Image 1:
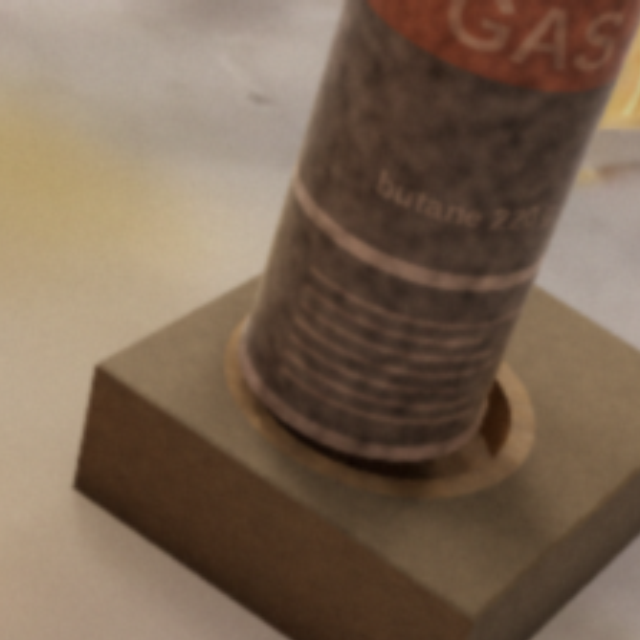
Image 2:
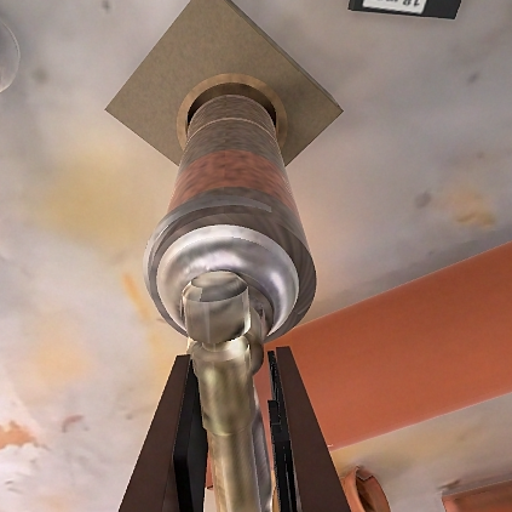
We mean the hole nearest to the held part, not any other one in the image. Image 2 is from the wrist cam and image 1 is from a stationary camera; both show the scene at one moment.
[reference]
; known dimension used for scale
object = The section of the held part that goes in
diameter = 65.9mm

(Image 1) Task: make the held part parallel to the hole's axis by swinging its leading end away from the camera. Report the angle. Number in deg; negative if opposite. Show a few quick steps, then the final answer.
If it were straight, the held part would be seen about 54° from end-on
It's seen about 54° from end-on
Its rear end leans 54 - 54 = 0°
=> 0
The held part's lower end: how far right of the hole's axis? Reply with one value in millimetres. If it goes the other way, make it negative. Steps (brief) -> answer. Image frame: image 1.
Leading end at (362, 377), hole at (383, 389)
Gap along the axis ≈ 2.5 mm
Pushed straight in, it lands at (360, 385)
Its miss has a component of 23.1 px left
Scale that way ≈ 3.85 px/mm
Offset = 23.1 / 3.85 = 6.0 mm
=> -6.0
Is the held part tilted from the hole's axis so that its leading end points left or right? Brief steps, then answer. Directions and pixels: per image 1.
Leading end at (362, 377)
50 mm back along its center line: (417, 221)
If it were straight, that would be at (410, 219)
The difference has a component of 7.1 px right
At about 4.14 px/mm, that's 7.1 / 4.14 = 1.7 mm
Its rear end leans asin(1.7 / 50) = 2° that way, so its leading end points left
=> left
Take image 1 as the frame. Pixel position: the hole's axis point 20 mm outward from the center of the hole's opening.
(402, 329)
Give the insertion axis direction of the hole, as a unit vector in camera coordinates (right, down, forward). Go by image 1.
[-0.31, 0.70, 0.64]
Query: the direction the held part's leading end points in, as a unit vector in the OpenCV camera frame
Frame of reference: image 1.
[-0.35, 0.70, 0.63]
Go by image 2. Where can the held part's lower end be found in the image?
(231, 137)
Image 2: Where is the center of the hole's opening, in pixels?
(231, 128)
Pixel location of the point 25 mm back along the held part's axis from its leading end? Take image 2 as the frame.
(231, 149)
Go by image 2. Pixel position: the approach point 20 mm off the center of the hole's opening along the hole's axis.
(232, 138)
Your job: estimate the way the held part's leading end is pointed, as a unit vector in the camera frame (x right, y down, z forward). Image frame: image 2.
[0.01, -0.39, 0.92]
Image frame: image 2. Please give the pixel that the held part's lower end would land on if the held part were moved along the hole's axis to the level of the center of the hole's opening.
(231, 136)
